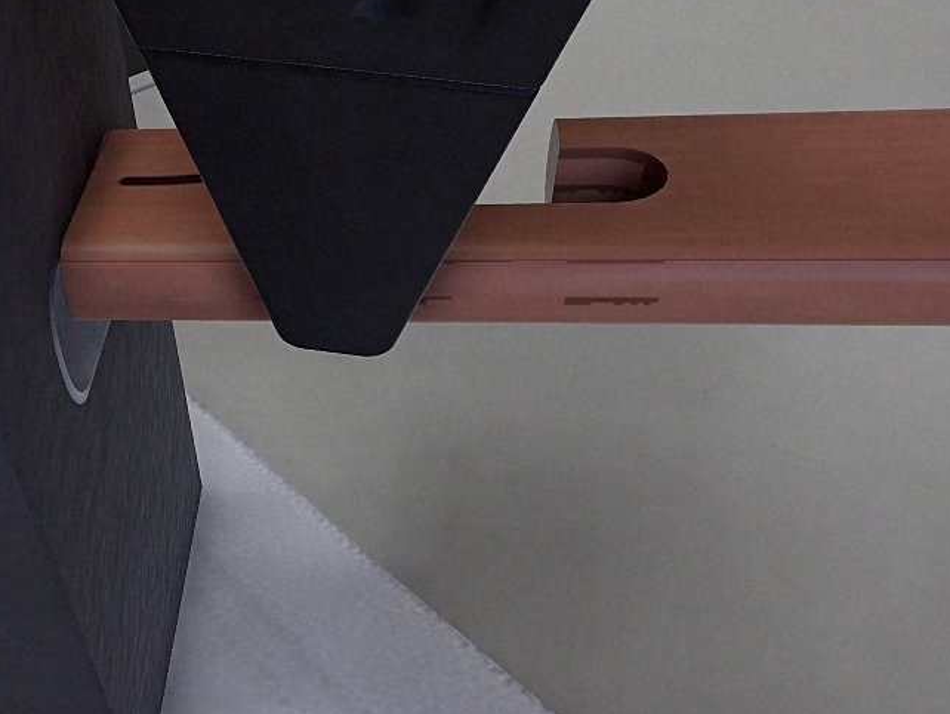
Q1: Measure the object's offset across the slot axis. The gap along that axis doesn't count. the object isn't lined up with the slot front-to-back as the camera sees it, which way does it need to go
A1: back, away from the camera
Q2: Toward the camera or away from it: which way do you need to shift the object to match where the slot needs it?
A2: Away
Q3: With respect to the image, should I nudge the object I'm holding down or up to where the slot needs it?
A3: down
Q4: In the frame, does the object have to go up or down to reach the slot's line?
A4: It has to go down in the frame.
